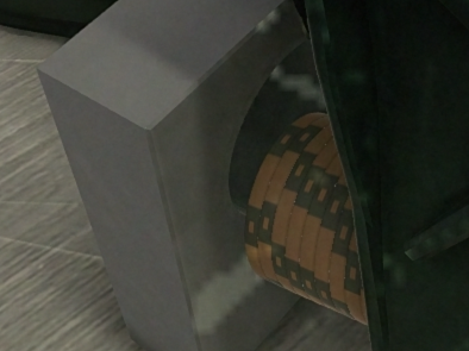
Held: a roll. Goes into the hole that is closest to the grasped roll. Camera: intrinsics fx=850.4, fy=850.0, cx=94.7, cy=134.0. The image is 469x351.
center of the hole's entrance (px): [291, 128]
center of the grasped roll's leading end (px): [296, 197]
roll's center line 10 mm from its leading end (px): [336, 211]
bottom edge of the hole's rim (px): [244, 215]
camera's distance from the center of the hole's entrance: 18.8 cm
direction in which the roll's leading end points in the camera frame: [-0.70, -0.26, 0.67]
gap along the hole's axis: 4.7 mm
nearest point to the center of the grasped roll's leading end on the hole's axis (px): [310, 137]
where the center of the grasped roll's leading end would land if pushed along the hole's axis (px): [279, 187]
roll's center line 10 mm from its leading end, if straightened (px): [335, 218]
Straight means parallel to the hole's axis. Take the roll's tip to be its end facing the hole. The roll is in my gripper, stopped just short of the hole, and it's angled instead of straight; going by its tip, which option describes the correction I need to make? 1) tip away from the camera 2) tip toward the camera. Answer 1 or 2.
2
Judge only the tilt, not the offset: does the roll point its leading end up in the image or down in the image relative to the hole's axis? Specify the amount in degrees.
down, 8°
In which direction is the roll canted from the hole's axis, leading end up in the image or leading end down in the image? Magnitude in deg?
down, 8°
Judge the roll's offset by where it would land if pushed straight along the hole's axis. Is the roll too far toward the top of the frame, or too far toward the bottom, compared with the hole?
Too far toward the bottom
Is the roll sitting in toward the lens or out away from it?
out
